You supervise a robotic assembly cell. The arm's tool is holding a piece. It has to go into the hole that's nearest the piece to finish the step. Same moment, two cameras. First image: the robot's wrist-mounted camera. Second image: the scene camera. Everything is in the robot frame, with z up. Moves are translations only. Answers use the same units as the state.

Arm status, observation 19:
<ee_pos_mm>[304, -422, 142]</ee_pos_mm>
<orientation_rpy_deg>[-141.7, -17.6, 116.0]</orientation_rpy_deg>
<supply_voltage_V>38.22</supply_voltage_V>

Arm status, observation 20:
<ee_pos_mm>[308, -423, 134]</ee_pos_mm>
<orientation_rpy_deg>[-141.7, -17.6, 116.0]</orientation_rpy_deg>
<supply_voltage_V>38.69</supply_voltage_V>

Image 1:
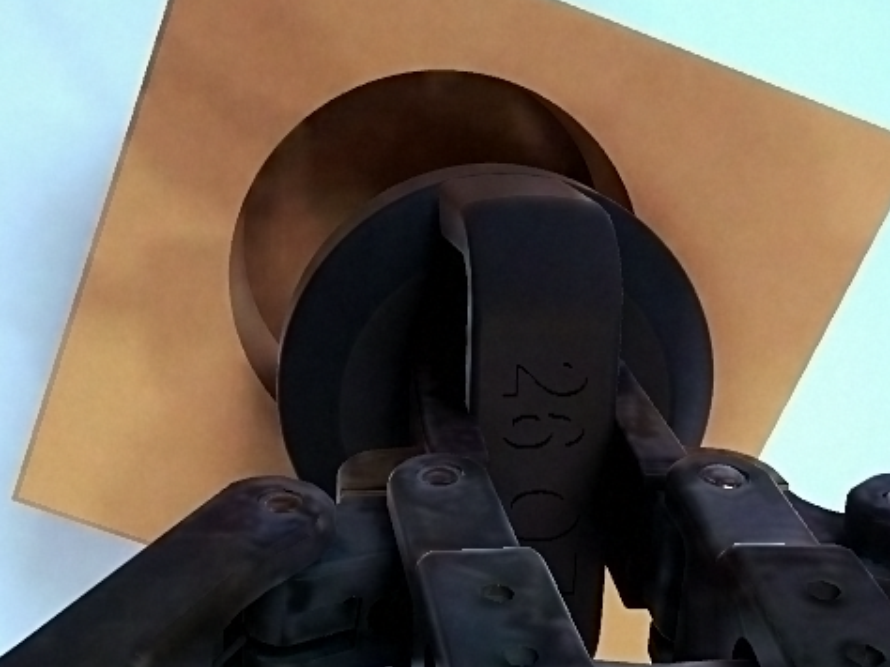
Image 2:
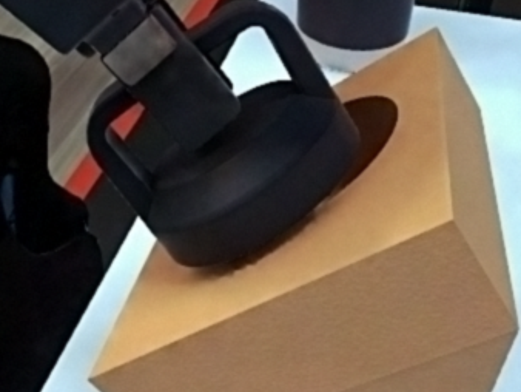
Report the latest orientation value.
[-141.7, -17.6, 116.0]

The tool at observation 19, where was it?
[304, -422, 142]

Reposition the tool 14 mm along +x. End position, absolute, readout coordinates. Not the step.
[322, -423, 134]
